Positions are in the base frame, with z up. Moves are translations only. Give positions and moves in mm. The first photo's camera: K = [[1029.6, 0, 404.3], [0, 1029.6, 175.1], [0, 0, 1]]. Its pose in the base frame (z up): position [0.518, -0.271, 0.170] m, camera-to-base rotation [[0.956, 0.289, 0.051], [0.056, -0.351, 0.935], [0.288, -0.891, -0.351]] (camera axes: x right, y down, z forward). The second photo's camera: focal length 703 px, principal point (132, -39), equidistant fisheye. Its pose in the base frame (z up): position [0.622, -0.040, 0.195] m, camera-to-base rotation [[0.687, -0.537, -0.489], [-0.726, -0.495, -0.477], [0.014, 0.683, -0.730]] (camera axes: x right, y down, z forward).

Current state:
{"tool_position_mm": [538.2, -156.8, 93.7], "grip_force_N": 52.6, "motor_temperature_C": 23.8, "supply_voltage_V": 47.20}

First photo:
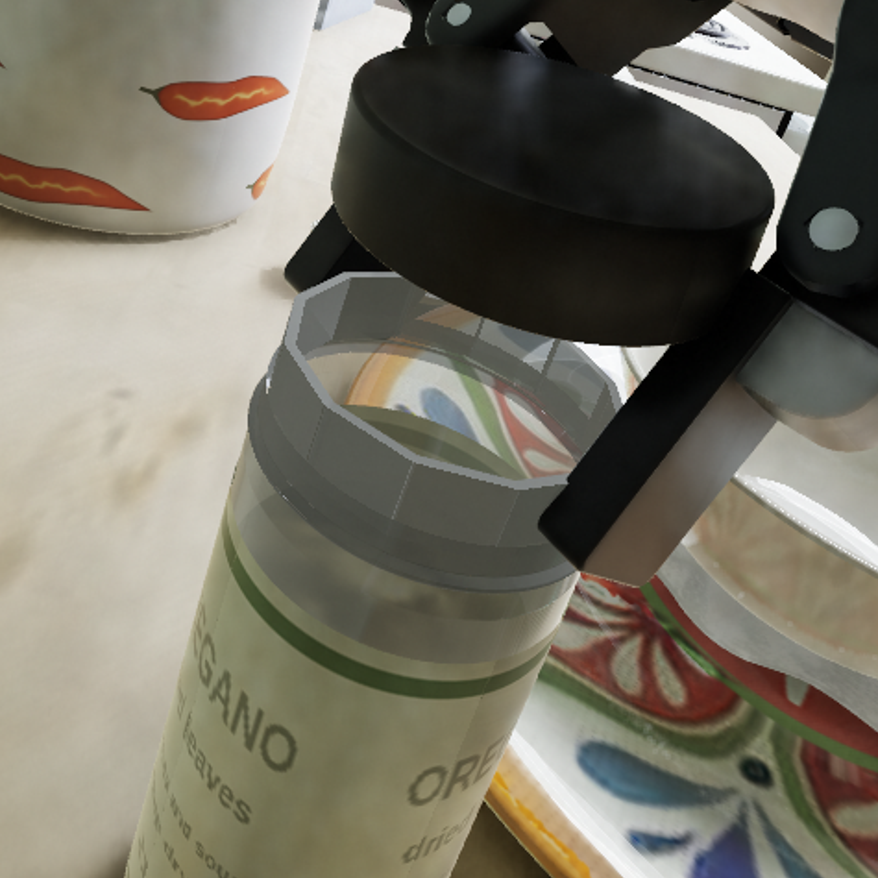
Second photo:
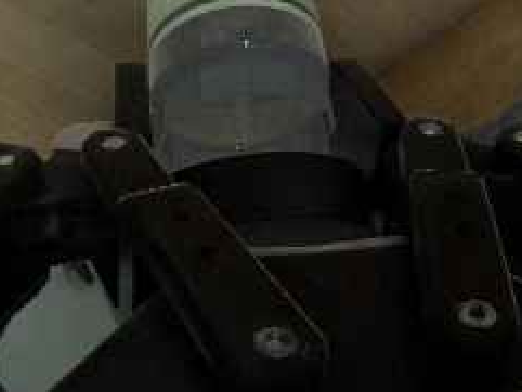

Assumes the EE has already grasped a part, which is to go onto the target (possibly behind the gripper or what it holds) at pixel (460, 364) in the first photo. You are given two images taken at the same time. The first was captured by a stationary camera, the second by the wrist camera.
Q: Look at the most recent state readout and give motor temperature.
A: 23.8 C
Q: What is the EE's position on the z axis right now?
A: 93.7 mm
